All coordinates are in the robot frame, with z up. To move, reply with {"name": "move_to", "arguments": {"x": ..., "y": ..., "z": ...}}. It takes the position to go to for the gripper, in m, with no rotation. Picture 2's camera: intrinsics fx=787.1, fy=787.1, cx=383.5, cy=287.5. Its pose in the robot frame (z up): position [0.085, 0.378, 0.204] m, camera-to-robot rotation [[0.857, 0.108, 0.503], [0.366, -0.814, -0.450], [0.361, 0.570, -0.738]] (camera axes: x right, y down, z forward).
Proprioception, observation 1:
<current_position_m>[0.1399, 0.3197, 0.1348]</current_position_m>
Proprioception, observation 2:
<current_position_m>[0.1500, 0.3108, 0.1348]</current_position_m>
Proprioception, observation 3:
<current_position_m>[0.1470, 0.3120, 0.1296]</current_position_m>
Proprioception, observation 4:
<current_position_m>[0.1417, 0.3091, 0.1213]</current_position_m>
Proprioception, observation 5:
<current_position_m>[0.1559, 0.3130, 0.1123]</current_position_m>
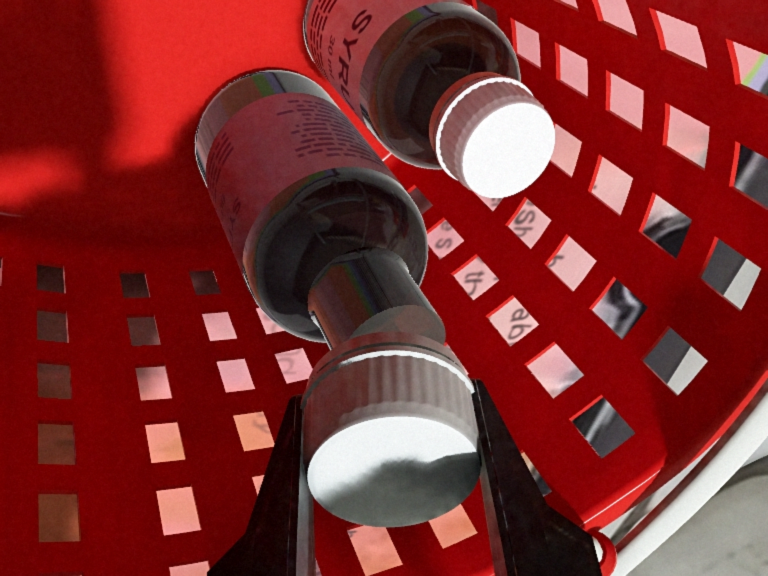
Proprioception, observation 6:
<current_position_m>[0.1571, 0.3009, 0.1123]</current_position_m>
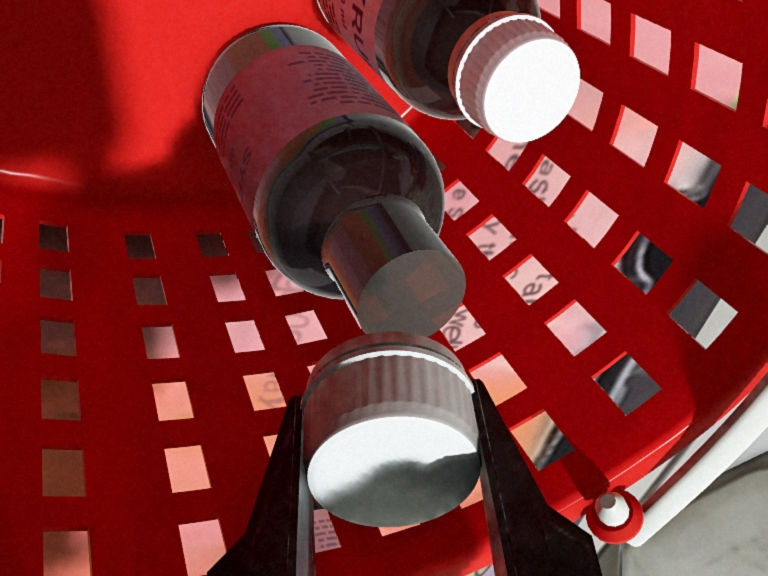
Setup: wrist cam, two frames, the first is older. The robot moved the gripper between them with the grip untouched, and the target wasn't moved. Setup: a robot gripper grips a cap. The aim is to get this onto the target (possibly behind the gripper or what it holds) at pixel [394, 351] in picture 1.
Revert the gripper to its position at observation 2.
{"name": "move_to", "arguments": {"x": 0.1500, "y": 0.3108, "z": 0.1348}}
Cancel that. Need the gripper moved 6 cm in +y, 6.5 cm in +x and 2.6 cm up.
{"name": "move_to", "arguments": {"x": 0.2221, "y": 0.3609, "z": 0.1383}}
